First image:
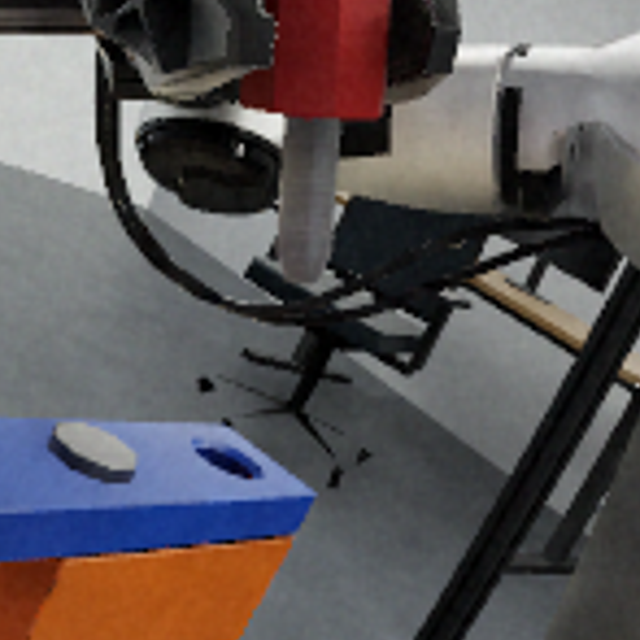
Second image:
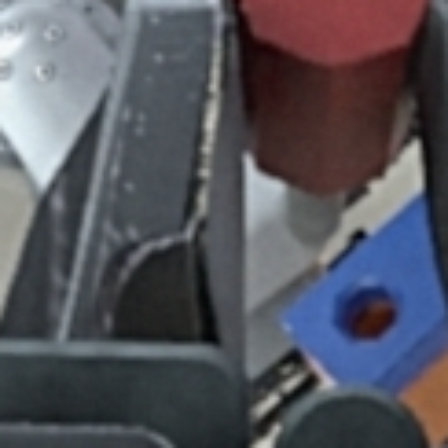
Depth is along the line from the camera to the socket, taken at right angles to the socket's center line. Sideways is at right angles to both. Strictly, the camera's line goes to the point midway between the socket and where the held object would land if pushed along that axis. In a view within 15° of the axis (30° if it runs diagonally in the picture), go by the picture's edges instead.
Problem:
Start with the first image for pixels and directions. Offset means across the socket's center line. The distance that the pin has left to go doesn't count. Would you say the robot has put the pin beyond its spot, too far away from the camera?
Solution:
Yes
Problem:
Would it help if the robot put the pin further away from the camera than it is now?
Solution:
No
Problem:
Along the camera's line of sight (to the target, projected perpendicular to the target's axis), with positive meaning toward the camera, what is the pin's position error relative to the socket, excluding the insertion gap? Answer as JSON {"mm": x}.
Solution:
{"mm": -3}
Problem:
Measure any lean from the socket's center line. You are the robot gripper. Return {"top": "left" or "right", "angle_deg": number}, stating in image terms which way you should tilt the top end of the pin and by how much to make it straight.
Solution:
{"top": "right", "angle_deg": 22}
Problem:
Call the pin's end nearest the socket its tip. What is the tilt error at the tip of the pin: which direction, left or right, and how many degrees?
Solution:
Right, 22°
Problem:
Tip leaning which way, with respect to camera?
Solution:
Away from the camera.
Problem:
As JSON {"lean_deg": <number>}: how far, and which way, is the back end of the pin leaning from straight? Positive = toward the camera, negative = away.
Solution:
{"lean_deg": 5}
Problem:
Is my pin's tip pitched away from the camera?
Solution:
Yes.
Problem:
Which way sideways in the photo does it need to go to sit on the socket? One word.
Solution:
right
